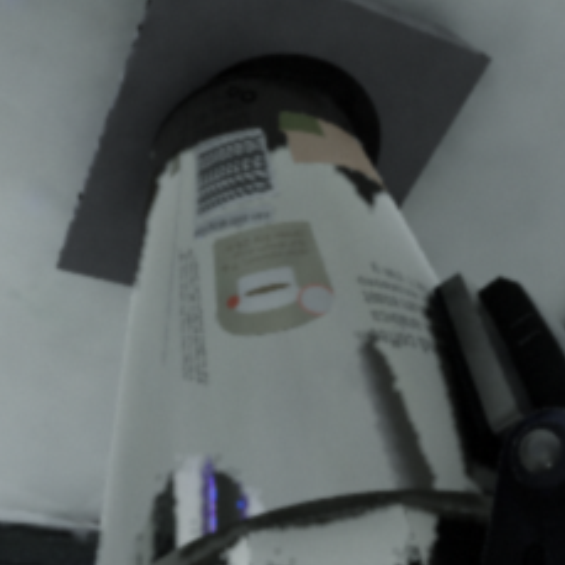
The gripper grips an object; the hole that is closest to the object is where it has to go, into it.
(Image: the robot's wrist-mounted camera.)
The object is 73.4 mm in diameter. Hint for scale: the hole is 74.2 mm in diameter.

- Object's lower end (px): (254, 167)
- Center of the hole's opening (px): (277, 152)
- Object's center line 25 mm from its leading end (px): (263, 211)
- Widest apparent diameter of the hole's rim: 211 px
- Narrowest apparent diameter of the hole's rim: 179 px
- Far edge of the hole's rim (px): (297, 232)
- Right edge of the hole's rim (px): (380, 125)
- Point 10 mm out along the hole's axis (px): (282, 167)
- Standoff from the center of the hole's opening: 1.5 mm
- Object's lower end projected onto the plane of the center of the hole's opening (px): (254, 165)
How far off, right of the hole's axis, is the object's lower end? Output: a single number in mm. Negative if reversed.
-9.4
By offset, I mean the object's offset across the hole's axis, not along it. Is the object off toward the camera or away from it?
away
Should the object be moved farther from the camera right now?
No
